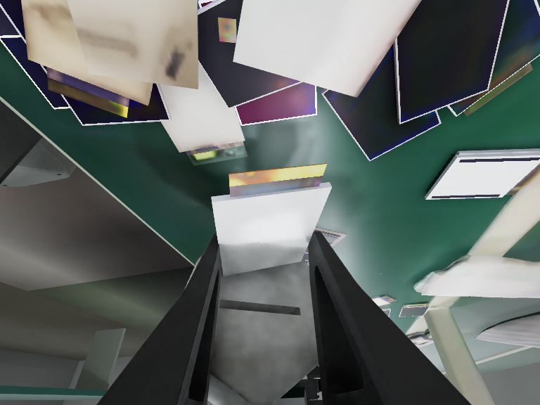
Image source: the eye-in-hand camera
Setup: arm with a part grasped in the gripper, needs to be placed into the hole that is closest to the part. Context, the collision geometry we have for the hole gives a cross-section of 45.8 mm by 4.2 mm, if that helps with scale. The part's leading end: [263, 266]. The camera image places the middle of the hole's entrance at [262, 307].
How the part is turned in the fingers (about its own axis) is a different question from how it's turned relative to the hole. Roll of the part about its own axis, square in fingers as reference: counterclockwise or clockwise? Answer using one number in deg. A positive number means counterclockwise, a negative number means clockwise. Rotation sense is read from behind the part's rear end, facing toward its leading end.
11

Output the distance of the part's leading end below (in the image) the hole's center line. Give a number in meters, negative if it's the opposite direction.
-0.0198

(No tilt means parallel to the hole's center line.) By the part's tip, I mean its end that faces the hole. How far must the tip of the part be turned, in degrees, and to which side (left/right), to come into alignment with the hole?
18 degrees, left

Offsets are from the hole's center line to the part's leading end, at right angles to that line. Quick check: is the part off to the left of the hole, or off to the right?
It's off to the left.

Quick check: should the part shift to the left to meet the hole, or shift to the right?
It should shift to the right.

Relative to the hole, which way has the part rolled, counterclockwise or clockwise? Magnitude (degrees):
counterclockwise, 12°

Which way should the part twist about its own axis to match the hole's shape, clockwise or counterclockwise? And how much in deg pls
clockwise, 12°
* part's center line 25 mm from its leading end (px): [266, 244]
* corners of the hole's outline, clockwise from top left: [219, 299], [299, 307], [300, 315], [218, 308]
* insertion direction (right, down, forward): [-0.39, 0.59, 0.71]
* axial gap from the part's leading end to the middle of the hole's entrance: 0.0070 m
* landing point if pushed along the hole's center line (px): [258, 271]
